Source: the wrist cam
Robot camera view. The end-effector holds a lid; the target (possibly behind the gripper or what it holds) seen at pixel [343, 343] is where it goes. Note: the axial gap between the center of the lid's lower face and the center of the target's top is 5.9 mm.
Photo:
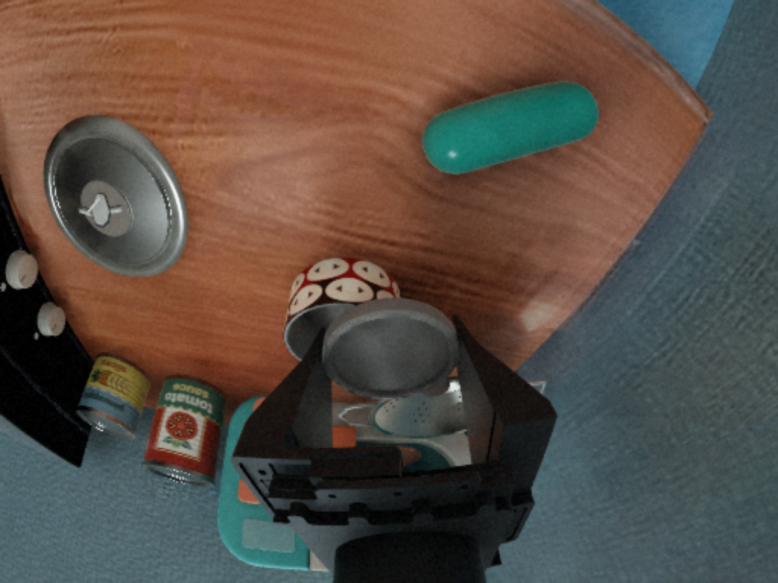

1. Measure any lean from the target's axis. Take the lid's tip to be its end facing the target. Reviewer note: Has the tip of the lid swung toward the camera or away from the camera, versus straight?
The tip has swung 7° away from the camera.

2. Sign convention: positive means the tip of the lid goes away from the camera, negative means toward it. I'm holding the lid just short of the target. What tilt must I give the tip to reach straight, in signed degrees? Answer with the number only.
-7

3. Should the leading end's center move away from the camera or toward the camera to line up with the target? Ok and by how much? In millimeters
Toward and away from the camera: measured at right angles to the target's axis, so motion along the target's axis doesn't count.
away, 3 mm

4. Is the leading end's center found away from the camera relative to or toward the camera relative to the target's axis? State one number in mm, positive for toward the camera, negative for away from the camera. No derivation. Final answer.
3

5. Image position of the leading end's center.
(390, 348)

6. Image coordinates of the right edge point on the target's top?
(405, 341)

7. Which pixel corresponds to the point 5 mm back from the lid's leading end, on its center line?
(391, 356)

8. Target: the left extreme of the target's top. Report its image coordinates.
(283, 343)

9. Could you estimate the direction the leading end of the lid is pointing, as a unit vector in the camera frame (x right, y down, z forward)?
[-0.05, -0.63, 0.78]

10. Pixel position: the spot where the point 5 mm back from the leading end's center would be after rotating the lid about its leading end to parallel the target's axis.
(391, 356)

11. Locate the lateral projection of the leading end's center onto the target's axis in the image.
(343, 352)
